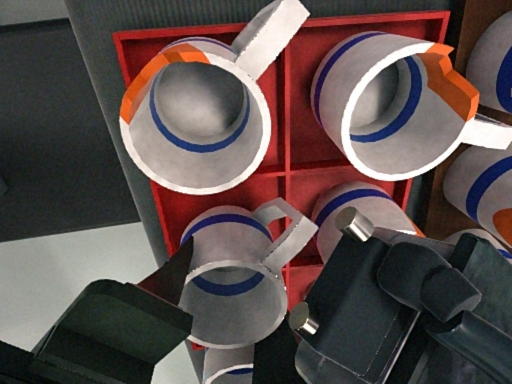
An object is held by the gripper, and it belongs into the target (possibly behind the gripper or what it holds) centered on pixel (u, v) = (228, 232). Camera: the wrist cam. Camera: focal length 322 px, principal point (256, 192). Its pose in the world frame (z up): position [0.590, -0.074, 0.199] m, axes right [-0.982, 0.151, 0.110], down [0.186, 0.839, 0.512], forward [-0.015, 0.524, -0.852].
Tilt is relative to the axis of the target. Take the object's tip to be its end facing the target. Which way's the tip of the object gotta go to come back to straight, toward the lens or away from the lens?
Toward
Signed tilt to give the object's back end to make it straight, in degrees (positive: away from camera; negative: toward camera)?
+5°
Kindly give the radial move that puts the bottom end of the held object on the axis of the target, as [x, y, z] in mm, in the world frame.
[-0.9, -0.6, 0.0]
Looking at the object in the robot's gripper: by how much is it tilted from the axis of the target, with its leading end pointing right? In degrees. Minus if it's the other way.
+1
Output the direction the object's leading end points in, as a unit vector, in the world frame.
[0.00, 0.09, -1.00]
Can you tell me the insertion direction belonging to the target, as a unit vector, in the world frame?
[0.00, 0.00, -1.00]
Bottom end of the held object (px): (227, 238)
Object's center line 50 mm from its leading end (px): (229, 296)
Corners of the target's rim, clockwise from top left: (156, 188), (285, 175), (285, 268), (179, 280)
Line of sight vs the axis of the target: 38°
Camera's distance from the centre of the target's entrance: 21.0 cm
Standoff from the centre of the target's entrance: 5.4 mm
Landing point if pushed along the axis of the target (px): (226, 233)
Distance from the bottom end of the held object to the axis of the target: 1.1 mm
